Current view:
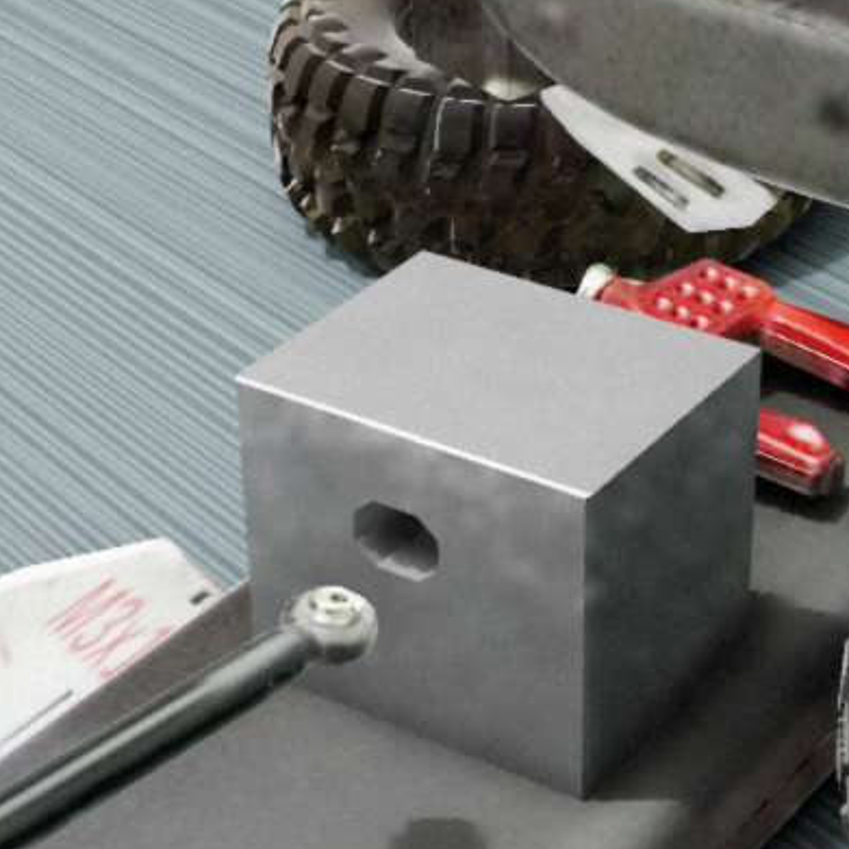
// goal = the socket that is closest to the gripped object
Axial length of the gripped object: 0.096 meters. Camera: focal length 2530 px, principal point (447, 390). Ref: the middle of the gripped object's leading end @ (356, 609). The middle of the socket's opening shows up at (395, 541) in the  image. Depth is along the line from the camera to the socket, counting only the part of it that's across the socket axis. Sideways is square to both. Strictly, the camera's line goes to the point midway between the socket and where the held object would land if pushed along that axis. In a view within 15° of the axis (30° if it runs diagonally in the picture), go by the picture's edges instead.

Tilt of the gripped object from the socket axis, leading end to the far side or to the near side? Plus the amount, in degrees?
Far side, 6°

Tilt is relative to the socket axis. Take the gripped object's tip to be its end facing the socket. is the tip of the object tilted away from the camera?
yes

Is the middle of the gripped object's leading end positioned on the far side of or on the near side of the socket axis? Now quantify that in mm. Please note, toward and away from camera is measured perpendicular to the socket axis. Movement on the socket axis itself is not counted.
Near side, 6 mm

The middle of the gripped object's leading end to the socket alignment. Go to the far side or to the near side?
Far side

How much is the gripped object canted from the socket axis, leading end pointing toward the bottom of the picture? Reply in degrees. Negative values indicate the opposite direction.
+5
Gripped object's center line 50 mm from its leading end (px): (23, 817)
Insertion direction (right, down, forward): [0.56, -0.42, 0.71]
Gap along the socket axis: 16 mm
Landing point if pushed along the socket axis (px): (443, 538)
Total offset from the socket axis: 7 mm
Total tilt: 8°
